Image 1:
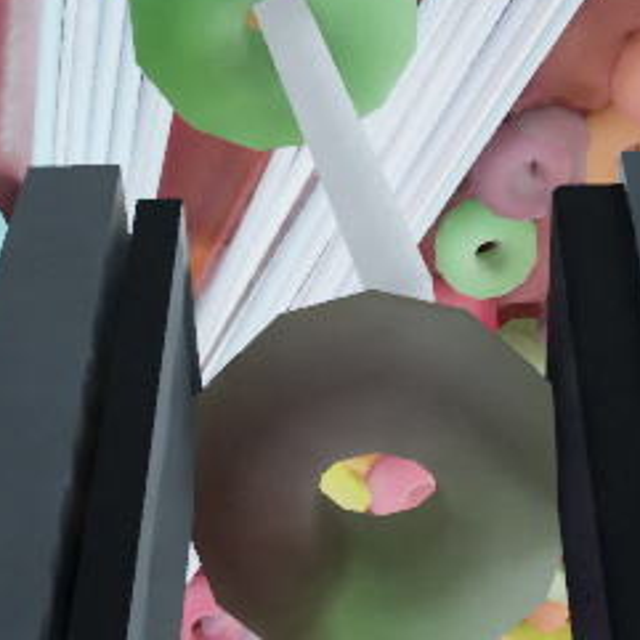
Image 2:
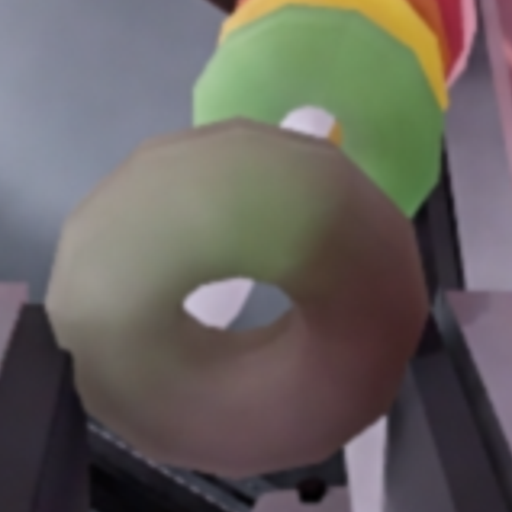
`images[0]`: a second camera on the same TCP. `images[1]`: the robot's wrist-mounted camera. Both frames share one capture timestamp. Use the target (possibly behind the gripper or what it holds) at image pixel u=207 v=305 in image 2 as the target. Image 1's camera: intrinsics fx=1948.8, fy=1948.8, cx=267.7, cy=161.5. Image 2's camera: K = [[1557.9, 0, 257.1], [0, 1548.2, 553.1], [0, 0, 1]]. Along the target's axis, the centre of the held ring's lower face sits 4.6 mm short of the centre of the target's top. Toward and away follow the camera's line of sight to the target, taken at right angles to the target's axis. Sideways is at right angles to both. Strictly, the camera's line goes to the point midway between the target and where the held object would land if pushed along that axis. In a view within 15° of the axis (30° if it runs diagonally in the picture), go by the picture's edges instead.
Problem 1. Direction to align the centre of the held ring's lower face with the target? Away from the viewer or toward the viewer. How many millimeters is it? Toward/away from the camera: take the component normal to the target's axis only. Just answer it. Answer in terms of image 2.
5.2 mm away
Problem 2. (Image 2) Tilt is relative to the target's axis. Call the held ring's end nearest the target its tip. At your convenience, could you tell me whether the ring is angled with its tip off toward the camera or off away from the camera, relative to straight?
Toward
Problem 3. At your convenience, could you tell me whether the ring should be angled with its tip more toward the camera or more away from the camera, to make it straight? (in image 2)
Away
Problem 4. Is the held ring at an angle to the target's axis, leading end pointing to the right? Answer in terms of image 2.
no
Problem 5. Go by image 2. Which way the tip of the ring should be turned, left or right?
It should be turned to the right.
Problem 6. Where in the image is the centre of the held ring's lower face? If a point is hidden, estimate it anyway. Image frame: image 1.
(377, 442)
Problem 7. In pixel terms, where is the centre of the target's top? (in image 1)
(405, 300)
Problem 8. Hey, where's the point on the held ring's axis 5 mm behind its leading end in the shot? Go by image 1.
(377, 499)
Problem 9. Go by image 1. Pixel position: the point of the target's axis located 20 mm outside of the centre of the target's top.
(530, 579)
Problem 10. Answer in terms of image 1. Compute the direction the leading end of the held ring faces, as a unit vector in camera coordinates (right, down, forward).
[0.05, -0.37, 0.93]
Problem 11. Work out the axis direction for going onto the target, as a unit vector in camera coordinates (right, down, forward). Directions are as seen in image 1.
[-0.18, -0.49, 0.85]
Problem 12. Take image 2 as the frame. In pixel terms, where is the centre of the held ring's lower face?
(237, 264)
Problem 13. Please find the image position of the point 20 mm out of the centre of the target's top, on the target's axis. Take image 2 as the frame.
(100, 488)
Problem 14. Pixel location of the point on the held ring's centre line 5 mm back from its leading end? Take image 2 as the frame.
(238, 319)
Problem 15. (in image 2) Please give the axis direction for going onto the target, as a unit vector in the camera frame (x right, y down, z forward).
[0.21, -0.53, 0.82]
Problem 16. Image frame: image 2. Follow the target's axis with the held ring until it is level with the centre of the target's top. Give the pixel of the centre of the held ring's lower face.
(256, 230)
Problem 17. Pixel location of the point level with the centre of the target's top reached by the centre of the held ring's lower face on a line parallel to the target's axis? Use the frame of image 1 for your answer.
(355, 385)
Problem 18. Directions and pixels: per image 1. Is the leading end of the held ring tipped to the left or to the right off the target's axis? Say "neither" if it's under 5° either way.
right
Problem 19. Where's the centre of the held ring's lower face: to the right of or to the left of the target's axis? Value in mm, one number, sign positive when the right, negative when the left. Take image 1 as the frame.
-3.8
